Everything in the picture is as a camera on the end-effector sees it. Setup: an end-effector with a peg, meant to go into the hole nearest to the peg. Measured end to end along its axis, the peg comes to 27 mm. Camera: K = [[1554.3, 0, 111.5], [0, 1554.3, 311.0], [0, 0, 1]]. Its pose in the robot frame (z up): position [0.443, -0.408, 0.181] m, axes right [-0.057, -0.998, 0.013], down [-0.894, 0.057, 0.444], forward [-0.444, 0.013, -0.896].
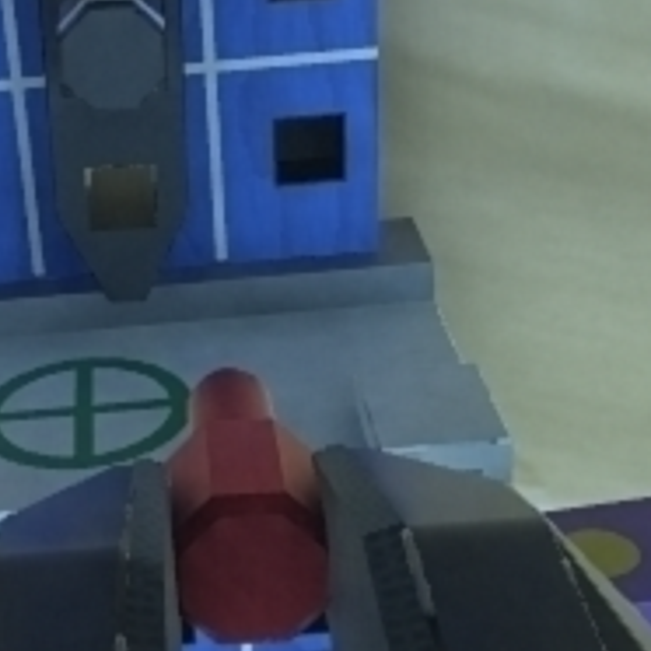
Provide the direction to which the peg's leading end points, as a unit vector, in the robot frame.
[-0.06, -0.02, -1.00]

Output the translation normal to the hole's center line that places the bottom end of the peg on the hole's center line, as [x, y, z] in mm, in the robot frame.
[-5.4, 7.5, 0.0]

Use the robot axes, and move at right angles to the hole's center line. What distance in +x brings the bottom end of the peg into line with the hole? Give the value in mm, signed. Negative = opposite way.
-5.4

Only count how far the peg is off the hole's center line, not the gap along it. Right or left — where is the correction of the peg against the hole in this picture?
Left

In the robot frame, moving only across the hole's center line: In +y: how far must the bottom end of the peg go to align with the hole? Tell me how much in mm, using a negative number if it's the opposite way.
+7.5

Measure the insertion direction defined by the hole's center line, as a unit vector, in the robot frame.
[0.00, 0.00, -1.00]

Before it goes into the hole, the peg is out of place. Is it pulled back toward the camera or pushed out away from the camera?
Pulled back

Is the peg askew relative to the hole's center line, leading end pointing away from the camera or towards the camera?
away
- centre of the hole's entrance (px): [121, 198]
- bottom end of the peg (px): [227, 390]
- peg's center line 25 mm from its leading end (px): [250, 561]
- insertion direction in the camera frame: [-0.01, -0.44, 0.90]
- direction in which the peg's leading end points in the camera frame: [0.01, -0.39, 0.92]
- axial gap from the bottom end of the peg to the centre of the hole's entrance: 53.9 mm
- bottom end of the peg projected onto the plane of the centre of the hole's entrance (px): [187, 148]
